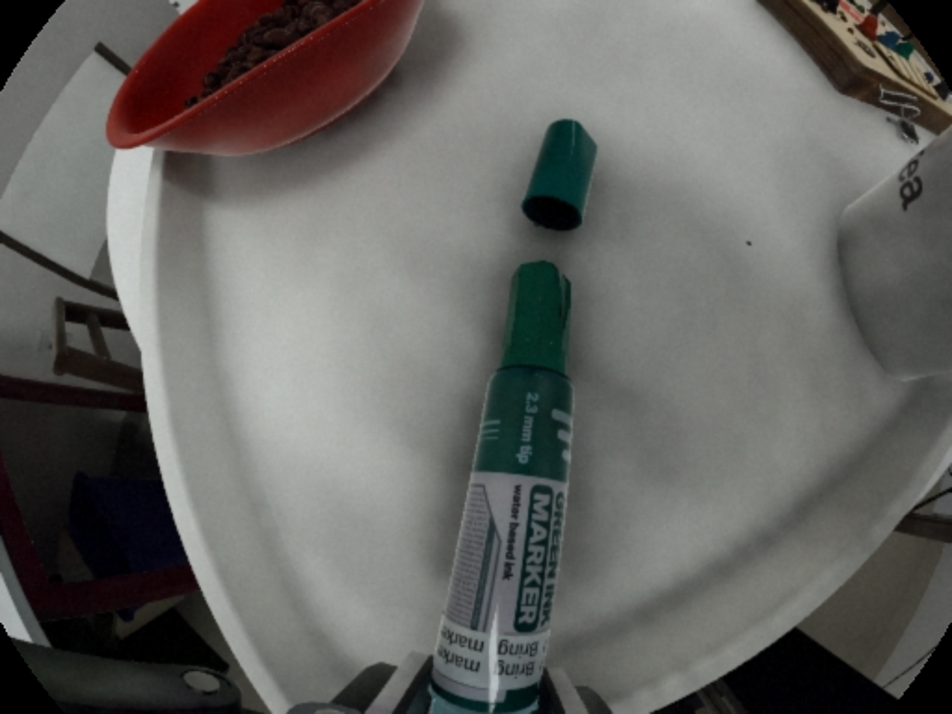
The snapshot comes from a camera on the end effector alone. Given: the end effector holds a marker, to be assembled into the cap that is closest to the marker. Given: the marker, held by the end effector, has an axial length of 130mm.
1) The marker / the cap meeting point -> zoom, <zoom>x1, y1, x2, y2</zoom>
<zoom>290, 80, 710, 500</zoom>
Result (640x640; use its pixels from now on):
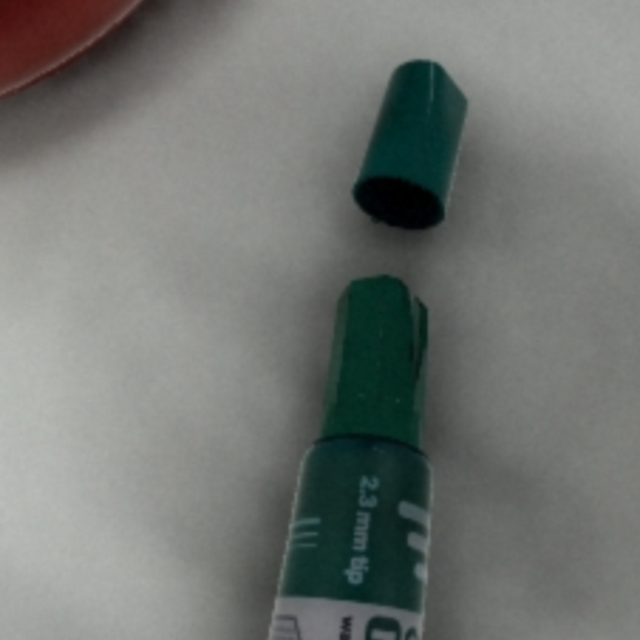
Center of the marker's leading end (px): (383, 303)
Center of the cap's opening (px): (397, 203)
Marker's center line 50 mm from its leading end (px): (350, 601)
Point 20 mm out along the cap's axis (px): (369, 298)
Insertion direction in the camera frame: [0.31, -0.94, 0.12]
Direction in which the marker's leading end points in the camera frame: [0.16, -0.91, 0.39]
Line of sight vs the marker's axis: 54°
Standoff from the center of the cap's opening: 20.1 mm
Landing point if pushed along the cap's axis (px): (410, 207)
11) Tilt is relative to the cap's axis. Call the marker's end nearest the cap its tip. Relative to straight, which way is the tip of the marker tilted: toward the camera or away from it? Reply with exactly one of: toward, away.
away
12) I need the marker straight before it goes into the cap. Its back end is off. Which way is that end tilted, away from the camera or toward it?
Toward the camera.
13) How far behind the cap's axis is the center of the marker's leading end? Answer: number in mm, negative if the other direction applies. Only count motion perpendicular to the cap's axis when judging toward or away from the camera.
-0.1
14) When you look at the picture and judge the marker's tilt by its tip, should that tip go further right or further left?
The tip should go further right.
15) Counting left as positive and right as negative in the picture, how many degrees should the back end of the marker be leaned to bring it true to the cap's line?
9°
